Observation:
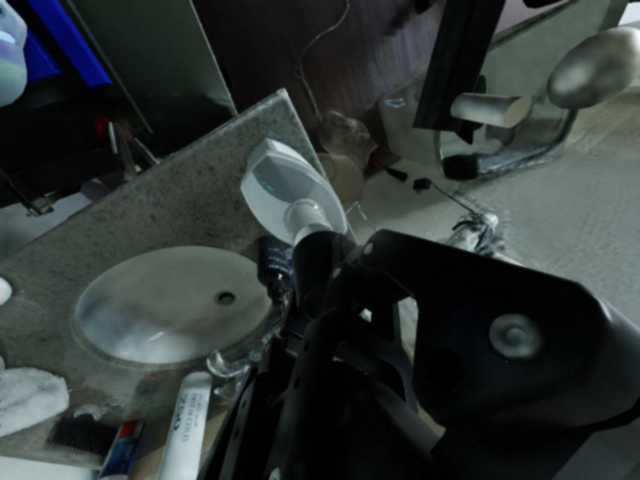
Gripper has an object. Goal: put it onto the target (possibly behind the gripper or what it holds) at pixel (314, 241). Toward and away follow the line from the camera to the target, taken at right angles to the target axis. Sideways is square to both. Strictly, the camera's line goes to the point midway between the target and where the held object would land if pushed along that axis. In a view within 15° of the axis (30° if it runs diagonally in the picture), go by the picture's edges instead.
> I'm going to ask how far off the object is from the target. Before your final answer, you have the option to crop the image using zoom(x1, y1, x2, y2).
zoom(260, 200, 370, 310)
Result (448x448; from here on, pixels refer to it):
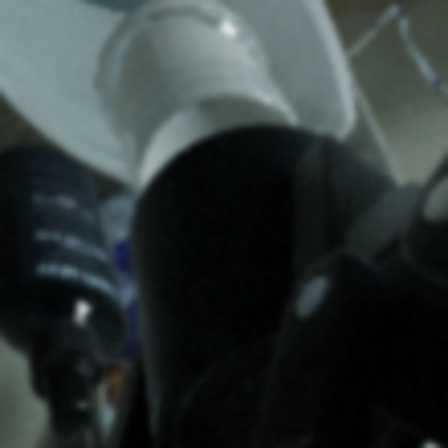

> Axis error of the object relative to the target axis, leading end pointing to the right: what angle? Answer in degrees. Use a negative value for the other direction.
6

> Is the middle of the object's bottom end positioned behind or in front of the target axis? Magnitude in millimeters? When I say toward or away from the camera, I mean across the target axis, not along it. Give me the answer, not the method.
7.2 mm in front

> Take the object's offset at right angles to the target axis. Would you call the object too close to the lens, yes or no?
Yes
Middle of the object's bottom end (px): [252, 226]
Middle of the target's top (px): [221, 168]
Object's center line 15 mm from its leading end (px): [269, 288]
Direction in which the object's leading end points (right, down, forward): [-0.17, -0.57, 0.80]
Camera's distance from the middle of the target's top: 17.9 cm
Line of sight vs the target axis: 33°
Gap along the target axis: 31.3 mm
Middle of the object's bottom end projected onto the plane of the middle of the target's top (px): [210, 139]
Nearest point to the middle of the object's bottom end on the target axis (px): [263, 258]
